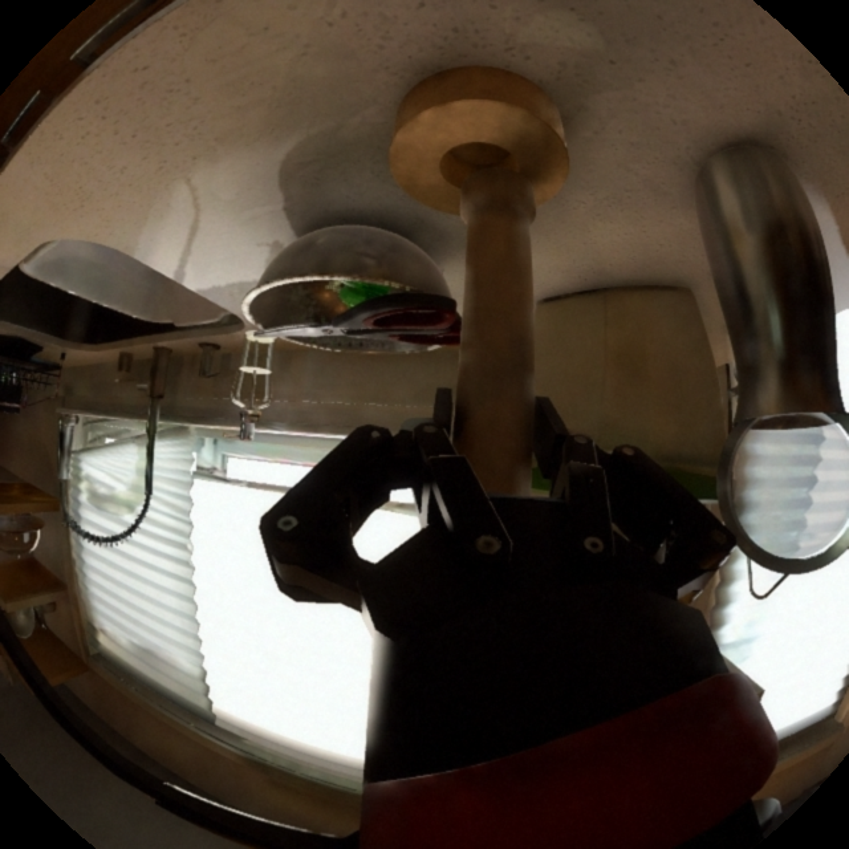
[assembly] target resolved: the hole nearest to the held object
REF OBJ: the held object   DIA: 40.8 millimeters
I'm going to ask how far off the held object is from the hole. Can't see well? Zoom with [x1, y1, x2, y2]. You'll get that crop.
[220, 20, 650, 450]
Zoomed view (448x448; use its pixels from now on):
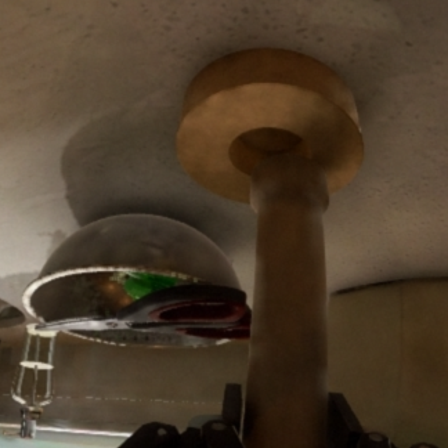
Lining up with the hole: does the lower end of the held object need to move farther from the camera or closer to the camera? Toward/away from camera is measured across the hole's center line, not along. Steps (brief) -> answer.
Leading end at [289, 176], hole at [269, 155]
Gap along the axis ≈ 5.7 mm
Pushed straight in, it lands at [288, 168]
Its miss has a component of 13.3 px farther from the camera
Scale that way ≈ 1.21 px/mm
Offset = 13.3 / 1.21 = 11.0 mm
Answer: Closer
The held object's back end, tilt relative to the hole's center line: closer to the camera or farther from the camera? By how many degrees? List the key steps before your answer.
If it were straight, the held object would be seen about 49° from end-on
It's seen about 49° from end-on
Its back end leans 49 - 49 = 0°
Answer: 0°
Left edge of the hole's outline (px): [228, 155]
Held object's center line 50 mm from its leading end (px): [290, 253]
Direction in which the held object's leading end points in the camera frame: [0.07, -1.00, 0.07]
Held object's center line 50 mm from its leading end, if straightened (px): [290, 253]
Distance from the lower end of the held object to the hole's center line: 14.7 mm
